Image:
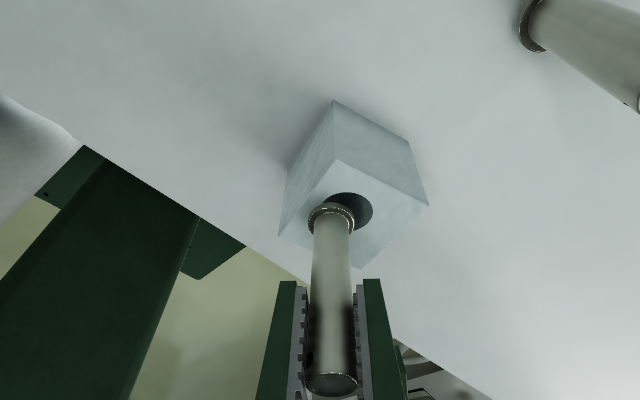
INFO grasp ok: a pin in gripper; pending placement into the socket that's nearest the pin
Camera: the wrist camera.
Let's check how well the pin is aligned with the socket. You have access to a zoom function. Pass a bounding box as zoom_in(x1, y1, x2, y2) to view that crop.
zoom_in(220, 110, 510, 400)
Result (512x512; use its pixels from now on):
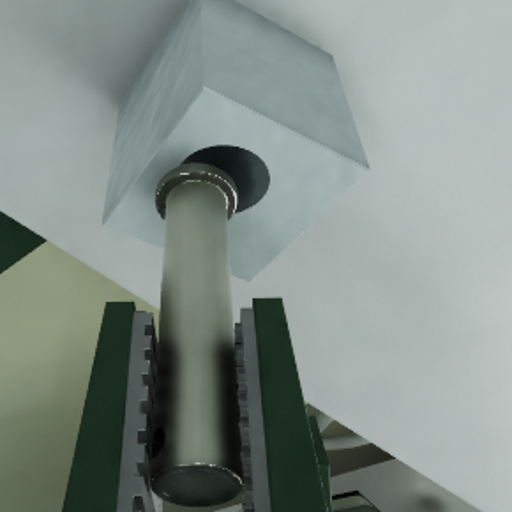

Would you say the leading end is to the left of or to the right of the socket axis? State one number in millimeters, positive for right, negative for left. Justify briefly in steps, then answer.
Leading end at [196, 193], socket at [222, 181]
Gap along the axis ≈ 1.4 mm
Pushed straight in, it lands at [196, 189]
Its miss has a component of 26.0 px left
Scale that way ≈ 4.43 px/mm
Offset = 26.0 / 4.43 = 5.9 mm
So: -5.9

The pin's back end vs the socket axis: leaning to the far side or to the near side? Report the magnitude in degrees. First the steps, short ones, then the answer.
If it were straight, the pin would be seen about 44° from end-on
It's seen about 41° from end-on
Its back end leans 44 - 41 = 3° to the near side, so its leading end points to the far side
So: 3° to the near side

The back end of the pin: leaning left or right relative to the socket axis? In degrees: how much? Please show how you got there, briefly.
Leading end at [196, 193]
50 mm back along its center line: [196, 397]
If it were straight, that would be at [198, 406]
The difference has a component of 1.6 px left
At about 6.15 px/mm, that's 1.6 / 6.15 = 0.3 mm
Its back end leans asin(0.3 / 50) = 0° that way
So: 0°

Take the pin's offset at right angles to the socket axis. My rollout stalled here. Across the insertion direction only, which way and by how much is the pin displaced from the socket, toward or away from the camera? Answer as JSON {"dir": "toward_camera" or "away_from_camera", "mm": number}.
{"dir": "away_from_camera", "mm": 2.1}

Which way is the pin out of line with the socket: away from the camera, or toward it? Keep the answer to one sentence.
It is out of line away from the camera.

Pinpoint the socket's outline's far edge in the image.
[222, 215]

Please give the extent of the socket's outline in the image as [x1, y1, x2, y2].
[174, 145, 269, 214]

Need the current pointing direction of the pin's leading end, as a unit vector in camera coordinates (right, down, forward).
[0.03, -0.61, 0.79]

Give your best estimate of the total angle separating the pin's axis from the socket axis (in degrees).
3
